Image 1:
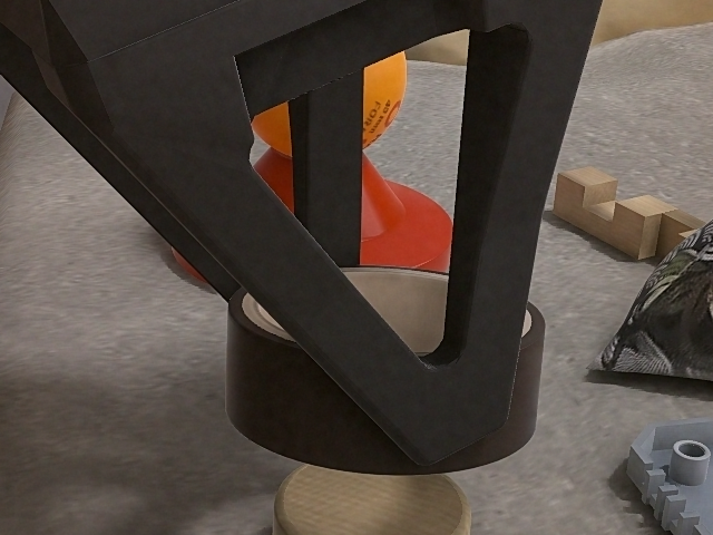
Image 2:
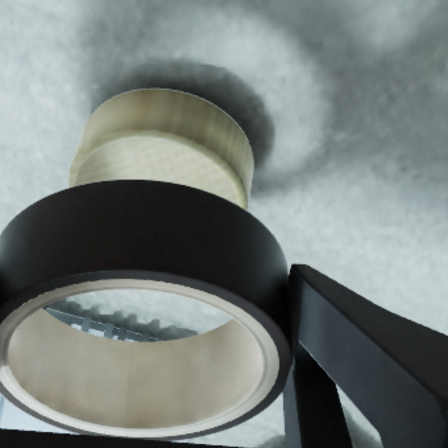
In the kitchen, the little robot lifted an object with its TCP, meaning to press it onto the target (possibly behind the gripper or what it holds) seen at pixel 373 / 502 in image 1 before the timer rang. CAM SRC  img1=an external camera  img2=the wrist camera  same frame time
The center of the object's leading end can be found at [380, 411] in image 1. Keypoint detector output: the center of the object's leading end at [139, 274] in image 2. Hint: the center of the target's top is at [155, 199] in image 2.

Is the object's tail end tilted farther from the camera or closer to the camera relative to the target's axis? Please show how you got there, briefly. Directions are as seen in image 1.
Leading end at [380, 411]
10 mm back along its center line: [384, 351]
If it were straight, that would be at [384, 355]
The difference has a component of 4.7 px farther from the camera
At about 3.08 px/mm, that's 4.7 / 3.08 = 1.5 mm
Its tail end leans asin(1.5 / 10) = 9° that way, so its leading end points closer to the camera
=> farther

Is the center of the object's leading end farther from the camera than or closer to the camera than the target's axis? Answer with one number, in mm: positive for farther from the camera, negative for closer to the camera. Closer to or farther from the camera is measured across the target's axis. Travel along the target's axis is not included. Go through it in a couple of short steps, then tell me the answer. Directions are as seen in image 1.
Image 1: leading end at [380, 411], target at [373, 502]
Image 2: leading end at [139, 274], target at [155, 199]
Let g be the gap along the axis, d the offset away from image 1's camera, and s the offset to the right in image 1
s ≈ 0.1 mm
In image 1 it looks 14.2 mm out along the axis: 0.82 g + 0.57 d = 14.2
In image 2 it looks 0.3 mm across the axis (right is positive): 0.94 d - 0.35 s = 0.3
Solving: g = 17.1 mm, d = 0.4 mm
=> 0.4

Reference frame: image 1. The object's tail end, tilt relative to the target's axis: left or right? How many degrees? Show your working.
Leading end at [380, 411]
10 mm back along its center line: [384, 351]
If it were straight, that would be at [384, 355]
The difference has a component of 0.5 px left
At about 6.46 px/mm, that's 0.5 / 6.46 = 0.1 mm
Its tail end leans asin(0.1 / 10) = 1° that way, so its leading end points right
=> 1° left

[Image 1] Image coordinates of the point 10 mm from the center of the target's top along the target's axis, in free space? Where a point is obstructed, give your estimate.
[376, 449]

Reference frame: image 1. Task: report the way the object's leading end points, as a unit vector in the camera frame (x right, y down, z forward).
[-0.05, 0.96, 0.28]

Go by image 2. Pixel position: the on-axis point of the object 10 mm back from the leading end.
[136, 326]

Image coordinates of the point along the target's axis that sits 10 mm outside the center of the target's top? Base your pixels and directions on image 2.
[145, 242]

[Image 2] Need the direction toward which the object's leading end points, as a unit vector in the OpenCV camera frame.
[0.04, -0.70, 0.72]

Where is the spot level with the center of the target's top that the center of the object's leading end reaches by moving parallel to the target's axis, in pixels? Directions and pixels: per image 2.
[157, 201]

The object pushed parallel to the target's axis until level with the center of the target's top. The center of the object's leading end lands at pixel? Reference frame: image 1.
[373, 501]
